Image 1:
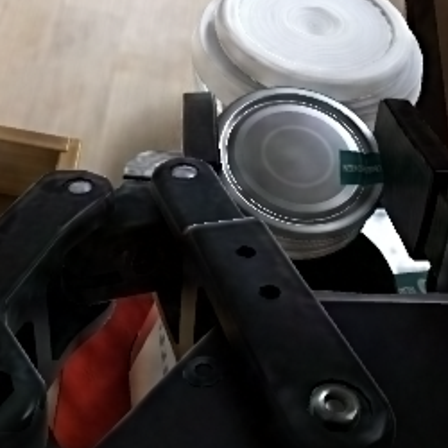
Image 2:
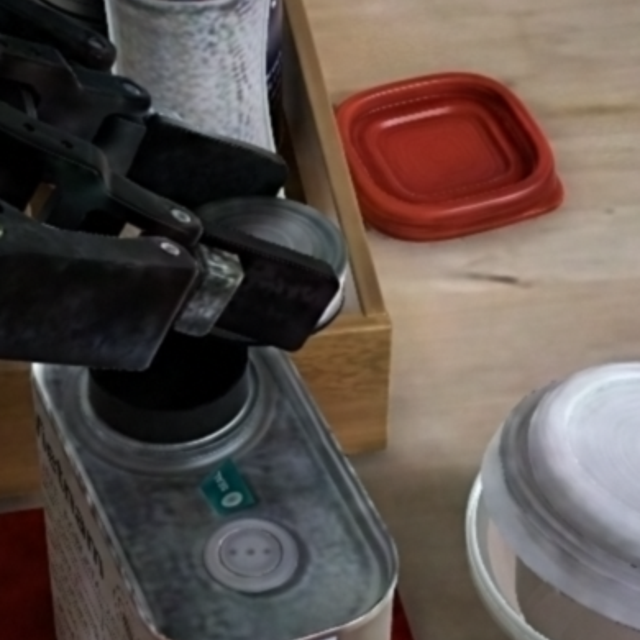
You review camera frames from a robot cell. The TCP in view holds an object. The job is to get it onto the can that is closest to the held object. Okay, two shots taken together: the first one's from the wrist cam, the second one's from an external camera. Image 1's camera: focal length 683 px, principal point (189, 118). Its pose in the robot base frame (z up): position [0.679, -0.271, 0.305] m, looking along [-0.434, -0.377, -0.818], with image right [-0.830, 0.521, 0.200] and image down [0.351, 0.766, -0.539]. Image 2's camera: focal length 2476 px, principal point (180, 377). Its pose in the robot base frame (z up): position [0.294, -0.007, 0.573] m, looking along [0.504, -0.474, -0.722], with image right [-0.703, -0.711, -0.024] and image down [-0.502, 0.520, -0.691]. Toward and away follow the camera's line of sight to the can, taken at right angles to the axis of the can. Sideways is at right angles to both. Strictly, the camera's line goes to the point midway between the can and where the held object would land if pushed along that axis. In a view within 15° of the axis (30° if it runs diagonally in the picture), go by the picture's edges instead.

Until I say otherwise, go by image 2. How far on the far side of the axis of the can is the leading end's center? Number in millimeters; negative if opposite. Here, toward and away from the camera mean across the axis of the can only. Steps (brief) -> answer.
Image 2: leading end at (254, 290), can at (167, 354)
Image 1: leading end at (286, 183), can at (325, 285)
Let g be the gap along the axis, d the offset away from image 2's camera, and s the offset to the right in image 2
s ≈ 21.0 mm
In image 2 it looks 14.6 mm out along the axis: 0.7 g + 0.72 d - 0.02 s = 14.6
In image 1 it looks 10.1 mm out along the axis: 0.5 g - 0.51 d + 0.7 s = 10.1
Solving: g = 6.1 mm, d = 15.0 mm
So: 15.0

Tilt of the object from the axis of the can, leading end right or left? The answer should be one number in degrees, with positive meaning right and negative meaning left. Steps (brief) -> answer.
Leading end at (254, 290)
10 mm back along its center line: (256, 256)
If it were straight, that would be at (254, 259)
The difference has a component of 1.7 px right
At about 4.24 px/mm, that's 1.7 / 4.24 = 0.4 mm
Its rear end leans asin(0.4 / 10) = 2° that way, so its leading end points left
So: -2

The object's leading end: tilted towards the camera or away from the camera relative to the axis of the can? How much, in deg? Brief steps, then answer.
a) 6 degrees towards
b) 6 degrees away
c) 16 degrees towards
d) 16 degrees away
Leading end at (254, 290)
10 mm back along its center line: (256, 256)
If it were straight, that would be at (254, 259)
The difference has a component of 3.2 px away from the camera
At about 2.92 px/mm, that's 3.2 / 2.92 = 1.1 mm
Its rear end leans asin(1.1 / 10) = 6° that way, so its leading end points towards the camera
So: a
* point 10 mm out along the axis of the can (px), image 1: (341, 271)
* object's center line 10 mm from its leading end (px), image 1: (295, 161)
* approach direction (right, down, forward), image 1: [-0.20, 0.54, 0.82]
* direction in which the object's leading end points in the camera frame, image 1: [-0.10, 0.60, 0.80]
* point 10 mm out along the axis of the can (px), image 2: (166, 324)
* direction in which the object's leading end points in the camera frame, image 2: [-0.01, 0.77, 0.64]
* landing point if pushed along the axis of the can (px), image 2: (254, 308)
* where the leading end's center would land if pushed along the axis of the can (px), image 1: (278, 194)

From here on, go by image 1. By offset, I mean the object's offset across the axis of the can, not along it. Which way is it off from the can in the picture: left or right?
Left

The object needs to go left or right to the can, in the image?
Right
